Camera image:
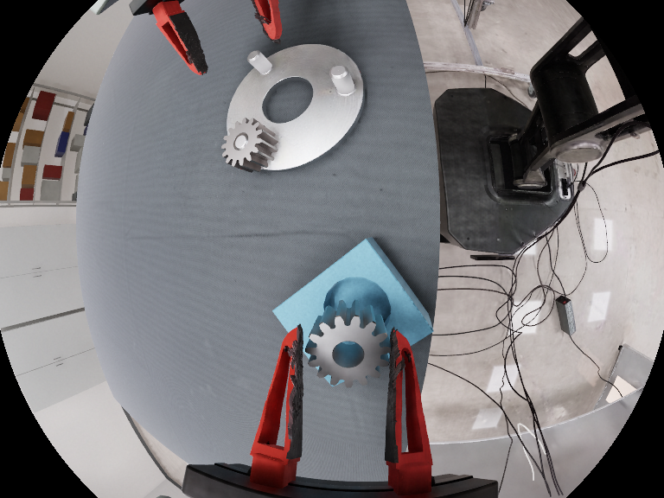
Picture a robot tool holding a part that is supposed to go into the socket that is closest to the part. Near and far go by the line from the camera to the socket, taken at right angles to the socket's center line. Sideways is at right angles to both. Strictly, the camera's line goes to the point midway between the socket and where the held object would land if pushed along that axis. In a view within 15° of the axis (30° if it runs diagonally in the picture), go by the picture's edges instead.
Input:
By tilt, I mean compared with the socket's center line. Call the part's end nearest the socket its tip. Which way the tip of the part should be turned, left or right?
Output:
It should be turned to the right.

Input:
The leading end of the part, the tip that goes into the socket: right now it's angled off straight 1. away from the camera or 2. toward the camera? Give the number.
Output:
1

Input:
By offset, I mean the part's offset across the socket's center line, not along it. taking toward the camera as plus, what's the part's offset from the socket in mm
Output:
-7.8 mm

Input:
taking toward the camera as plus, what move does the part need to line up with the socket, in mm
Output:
+7.8 mm

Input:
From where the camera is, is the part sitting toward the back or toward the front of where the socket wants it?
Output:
back
